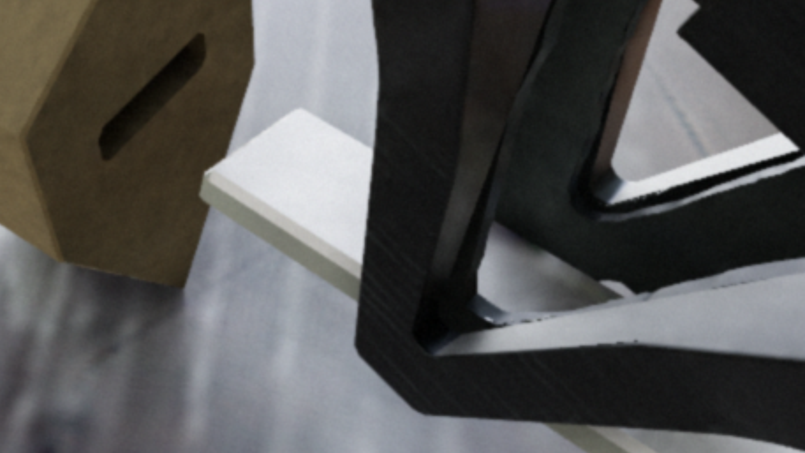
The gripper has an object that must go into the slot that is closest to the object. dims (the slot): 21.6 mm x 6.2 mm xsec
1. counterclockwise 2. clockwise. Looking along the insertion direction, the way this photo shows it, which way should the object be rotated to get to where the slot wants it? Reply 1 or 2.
1
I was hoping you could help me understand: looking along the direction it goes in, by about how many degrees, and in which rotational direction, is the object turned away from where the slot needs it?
18.2° clockwise
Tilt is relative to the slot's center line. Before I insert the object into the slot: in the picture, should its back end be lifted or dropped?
Lifted
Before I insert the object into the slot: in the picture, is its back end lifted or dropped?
Dropped
